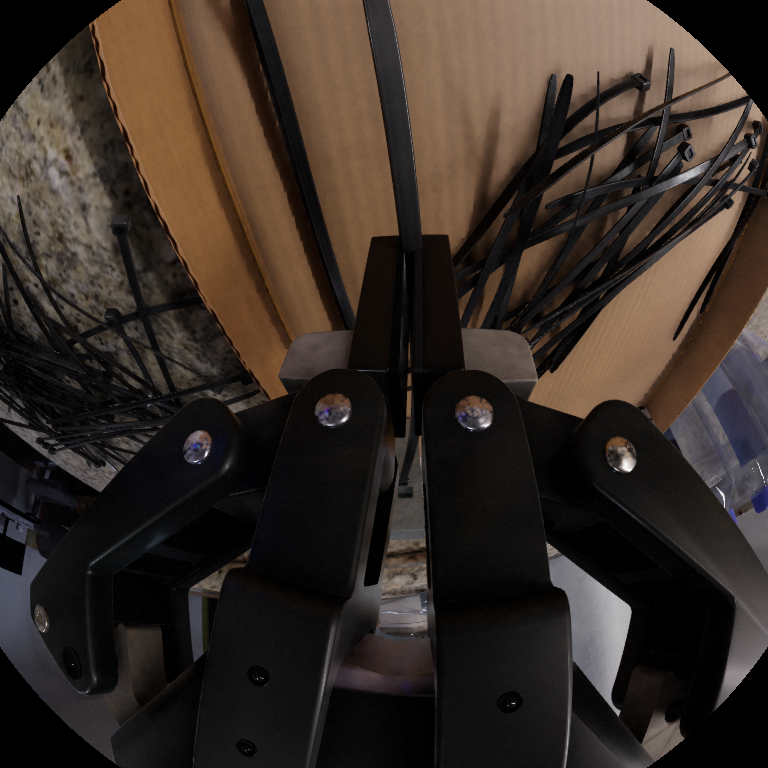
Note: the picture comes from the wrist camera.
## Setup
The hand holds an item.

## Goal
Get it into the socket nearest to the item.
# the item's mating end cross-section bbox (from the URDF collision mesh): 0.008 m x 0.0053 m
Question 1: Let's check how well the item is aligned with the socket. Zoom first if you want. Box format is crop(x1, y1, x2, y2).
crop(360, 440, 460, 540)
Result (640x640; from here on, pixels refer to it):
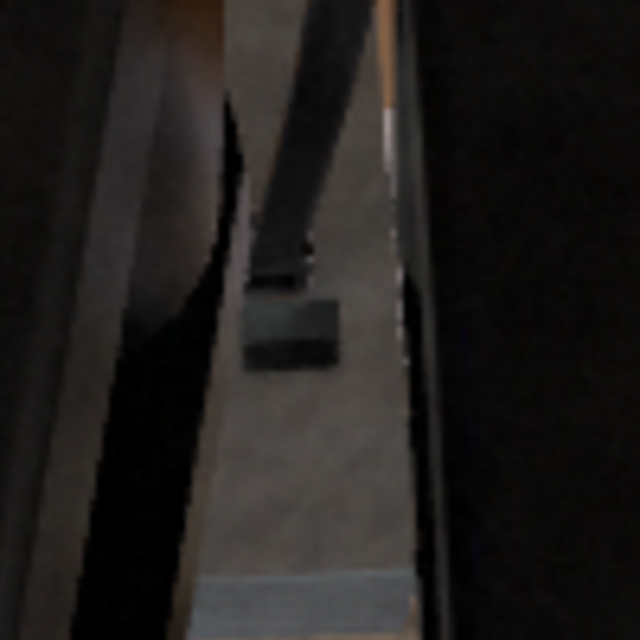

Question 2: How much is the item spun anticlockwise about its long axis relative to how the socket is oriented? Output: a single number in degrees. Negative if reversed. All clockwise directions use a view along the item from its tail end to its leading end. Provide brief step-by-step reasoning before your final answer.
Across its leading end, its midline runs from (224, 277) to (306, 267)
Matched to the socket, that would run from (224, 274) to (306, 270)
So it's rolled about 4° anticlockwise
So: 4

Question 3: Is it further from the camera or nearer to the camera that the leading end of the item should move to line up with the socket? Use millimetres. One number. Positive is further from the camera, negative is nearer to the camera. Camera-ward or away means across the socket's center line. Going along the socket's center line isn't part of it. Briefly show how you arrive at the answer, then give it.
Leading end at (265, 272), socket at (289, 335)
Gap along the axis ≈ 24.7 mm
Pushed straight in, it lands at (270, 359)
Its miss has a component of 22.4 px nearer to the camera
Scale that way ≈ 9.56 px/mm
Offset = 22.4 / 9.56 = 2.3 mm
So: 2.3
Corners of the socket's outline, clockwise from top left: (237, 303), (339, 298), (343, 367), (239, 373)
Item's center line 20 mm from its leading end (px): (260, 183)
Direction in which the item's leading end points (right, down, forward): [0.07, 0.62, 0.78]
